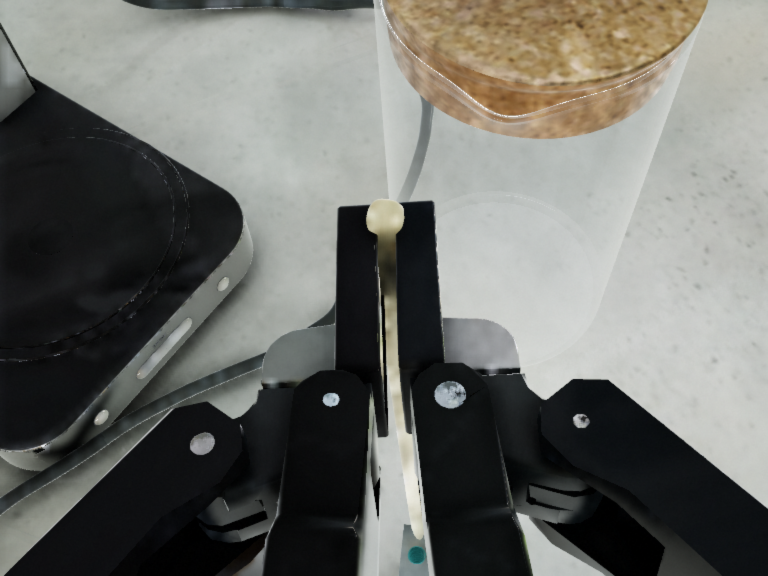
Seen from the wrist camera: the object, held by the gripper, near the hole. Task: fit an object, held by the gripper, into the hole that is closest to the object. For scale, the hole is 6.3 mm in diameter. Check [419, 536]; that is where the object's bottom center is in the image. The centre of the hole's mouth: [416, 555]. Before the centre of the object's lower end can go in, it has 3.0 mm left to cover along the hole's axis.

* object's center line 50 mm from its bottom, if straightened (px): [417, 499]
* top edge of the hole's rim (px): [416, 546]
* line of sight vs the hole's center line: 13 degrees
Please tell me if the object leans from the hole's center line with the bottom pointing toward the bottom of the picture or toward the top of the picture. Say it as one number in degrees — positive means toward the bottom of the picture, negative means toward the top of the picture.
0
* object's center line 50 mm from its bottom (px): [415, 500]
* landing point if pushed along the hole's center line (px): [419, 538]
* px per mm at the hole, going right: 2.5
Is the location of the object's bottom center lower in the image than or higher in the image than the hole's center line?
higher
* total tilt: 1 degree
